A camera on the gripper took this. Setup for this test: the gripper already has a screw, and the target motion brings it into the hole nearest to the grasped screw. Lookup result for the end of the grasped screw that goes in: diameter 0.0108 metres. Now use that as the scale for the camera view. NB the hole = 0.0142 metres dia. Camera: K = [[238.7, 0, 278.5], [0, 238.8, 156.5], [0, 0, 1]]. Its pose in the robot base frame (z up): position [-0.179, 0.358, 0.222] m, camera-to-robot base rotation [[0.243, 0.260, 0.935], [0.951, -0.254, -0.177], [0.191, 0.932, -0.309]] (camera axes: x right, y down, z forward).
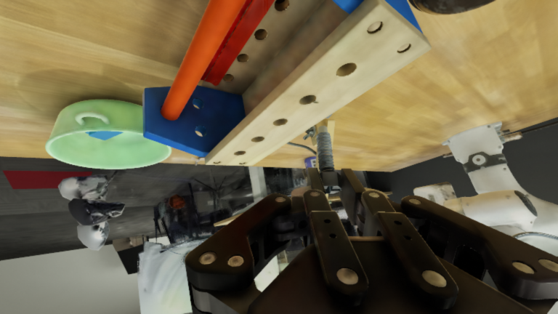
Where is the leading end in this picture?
(322, 127)
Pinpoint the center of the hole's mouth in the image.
(307, 100)
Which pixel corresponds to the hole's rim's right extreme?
(316, 97)
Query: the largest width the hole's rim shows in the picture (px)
17 px
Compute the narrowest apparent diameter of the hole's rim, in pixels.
9 px
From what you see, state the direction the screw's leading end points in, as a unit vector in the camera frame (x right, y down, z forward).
[0.00, -0.89, 0.45]
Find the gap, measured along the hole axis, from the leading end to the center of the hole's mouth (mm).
28.5 mm
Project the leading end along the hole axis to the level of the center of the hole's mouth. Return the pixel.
(314, 97)
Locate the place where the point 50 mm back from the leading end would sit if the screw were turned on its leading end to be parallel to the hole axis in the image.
(339, 189)
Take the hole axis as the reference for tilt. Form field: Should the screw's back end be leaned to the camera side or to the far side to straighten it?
The back end should be leaned 11° to the far side.
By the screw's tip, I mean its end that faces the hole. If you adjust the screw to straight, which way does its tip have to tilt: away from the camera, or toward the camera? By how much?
Toward the camera, 11 degrees
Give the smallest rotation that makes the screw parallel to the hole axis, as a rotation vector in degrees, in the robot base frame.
[-8, 11, 0]
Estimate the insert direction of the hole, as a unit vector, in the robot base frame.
[0.00, 0.00, -1.00]
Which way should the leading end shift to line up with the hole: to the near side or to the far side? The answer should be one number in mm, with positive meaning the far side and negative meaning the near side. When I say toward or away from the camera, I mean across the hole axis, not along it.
1.9
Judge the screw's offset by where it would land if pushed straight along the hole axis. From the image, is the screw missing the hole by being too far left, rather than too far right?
No
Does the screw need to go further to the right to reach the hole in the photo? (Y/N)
N
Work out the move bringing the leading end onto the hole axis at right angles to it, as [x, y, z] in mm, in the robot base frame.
[2.0, -5.6, 0.0]
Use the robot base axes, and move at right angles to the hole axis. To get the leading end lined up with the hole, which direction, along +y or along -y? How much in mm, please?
-y, 5.6 mm
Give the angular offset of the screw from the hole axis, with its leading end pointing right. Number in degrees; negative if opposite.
8
